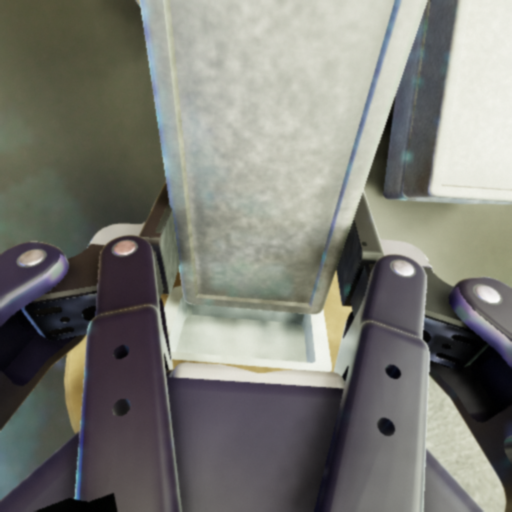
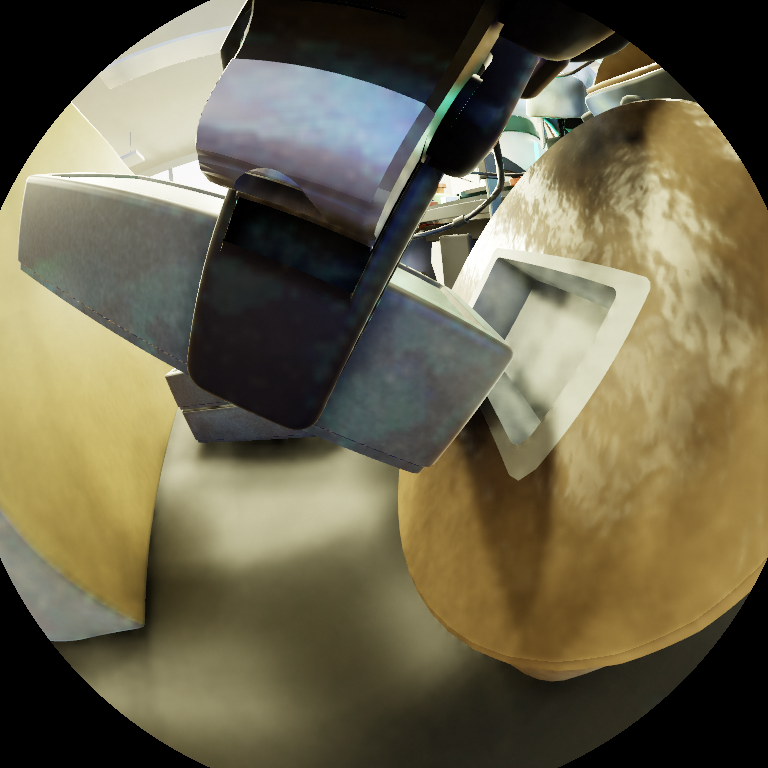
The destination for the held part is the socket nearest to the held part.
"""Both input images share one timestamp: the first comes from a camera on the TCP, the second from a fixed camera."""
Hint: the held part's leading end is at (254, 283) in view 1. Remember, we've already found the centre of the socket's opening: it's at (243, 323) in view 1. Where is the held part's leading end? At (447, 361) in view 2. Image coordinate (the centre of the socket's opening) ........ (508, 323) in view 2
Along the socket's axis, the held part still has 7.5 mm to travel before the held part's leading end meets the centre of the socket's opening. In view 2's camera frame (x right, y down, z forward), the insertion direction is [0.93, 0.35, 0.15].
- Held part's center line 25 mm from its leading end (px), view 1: (258, 237)
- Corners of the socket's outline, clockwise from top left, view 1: (183, 291), (309, 301), (316, 363), (164, 351)
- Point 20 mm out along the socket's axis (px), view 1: (245, 287)
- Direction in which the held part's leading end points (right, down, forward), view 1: [-0.06, 0.72, 0.69]
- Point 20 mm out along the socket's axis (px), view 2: (428, 283)
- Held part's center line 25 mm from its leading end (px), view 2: (350, 315)
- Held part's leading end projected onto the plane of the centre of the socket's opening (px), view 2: (473, 373)
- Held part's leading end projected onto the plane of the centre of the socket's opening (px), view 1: (253, 296)
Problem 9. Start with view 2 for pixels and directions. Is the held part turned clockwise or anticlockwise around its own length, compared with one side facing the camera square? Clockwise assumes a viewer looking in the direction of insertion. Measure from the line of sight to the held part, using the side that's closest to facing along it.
Clockwise
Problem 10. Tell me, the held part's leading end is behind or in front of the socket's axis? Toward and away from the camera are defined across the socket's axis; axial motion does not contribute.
Behind
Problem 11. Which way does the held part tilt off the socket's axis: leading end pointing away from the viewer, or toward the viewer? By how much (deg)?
0.8 degrees away
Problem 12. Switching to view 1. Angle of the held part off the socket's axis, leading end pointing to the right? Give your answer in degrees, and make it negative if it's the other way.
+0.1
